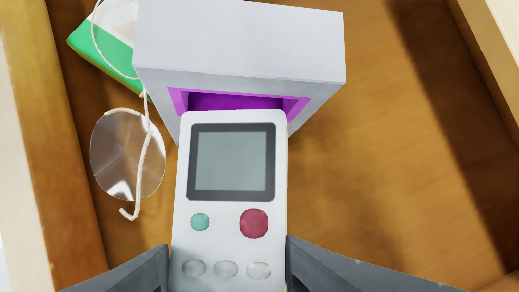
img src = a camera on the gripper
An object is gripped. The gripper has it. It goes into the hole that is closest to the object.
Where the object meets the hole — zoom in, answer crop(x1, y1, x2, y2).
crop(120, 32, 380, 292)
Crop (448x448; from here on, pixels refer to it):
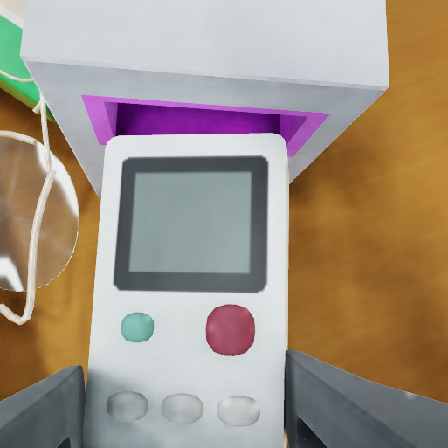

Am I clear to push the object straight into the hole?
No. Twist the object 15° clockwise, as seen from its back end. Then push it straight in.

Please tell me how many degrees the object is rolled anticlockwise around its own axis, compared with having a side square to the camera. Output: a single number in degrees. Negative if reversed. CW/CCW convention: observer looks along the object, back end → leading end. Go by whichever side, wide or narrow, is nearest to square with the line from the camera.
11

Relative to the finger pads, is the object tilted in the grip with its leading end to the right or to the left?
Right

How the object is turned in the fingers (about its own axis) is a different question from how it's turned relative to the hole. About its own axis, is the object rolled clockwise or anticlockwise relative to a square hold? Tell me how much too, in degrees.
Anticlockwise, 12°
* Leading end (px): [204, 151]
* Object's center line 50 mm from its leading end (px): [195, 369]
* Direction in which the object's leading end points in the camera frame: [0.02, -0.98, 0.22]
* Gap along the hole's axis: 5.2 mm
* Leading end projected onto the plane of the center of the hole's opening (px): [205, 130]
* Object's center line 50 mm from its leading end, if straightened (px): [196, 369]
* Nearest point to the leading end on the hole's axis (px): [202, 151]
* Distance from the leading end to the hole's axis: 0.4 mm
